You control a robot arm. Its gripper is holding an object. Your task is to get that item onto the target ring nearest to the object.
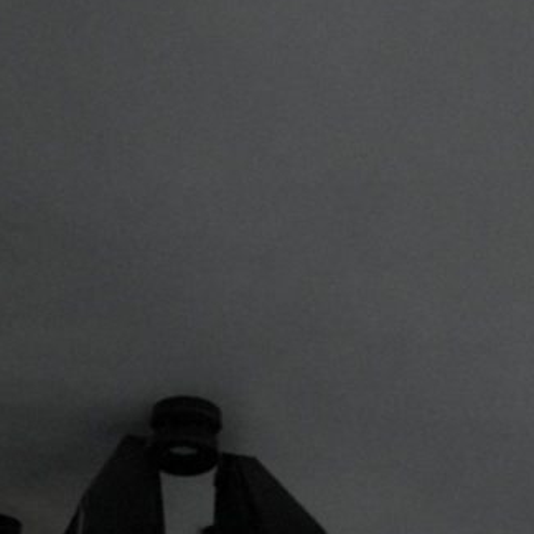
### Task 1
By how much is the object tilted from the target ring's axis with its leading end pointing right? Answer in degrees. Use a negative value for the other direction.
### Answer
-1
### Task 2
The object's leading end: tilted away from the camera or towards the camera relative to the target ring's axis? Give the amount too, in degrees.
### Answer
7° away
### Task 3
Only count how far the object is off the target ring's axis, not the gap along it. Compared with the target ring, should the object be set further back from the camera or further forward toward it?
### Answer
Further forward
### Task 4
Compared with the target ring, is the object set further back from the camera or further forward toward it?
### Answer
Further back
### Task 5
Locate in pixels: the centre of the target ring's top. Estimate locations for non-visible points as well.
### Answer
(185, 426)
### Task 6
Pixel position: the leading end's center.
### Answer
(183, 444)
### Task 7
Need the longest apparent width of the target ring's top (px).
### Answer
72
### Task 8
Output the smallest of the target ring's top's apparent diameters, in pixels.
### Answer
33
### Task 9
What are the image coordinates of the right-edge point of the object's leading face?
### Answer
(219, 445)
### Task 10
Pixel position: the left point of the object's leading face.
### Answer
(147, 442)
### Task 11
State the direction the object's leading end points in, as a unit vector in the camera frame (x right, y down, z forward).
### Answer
[0.06, -0.71, 0.71]
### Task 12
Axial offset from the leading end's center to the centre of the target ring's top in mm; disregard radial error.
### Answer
2 mm
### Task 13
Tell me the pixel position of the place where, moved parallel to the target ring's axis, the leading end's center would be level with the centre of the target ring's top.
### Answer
(184, 432)
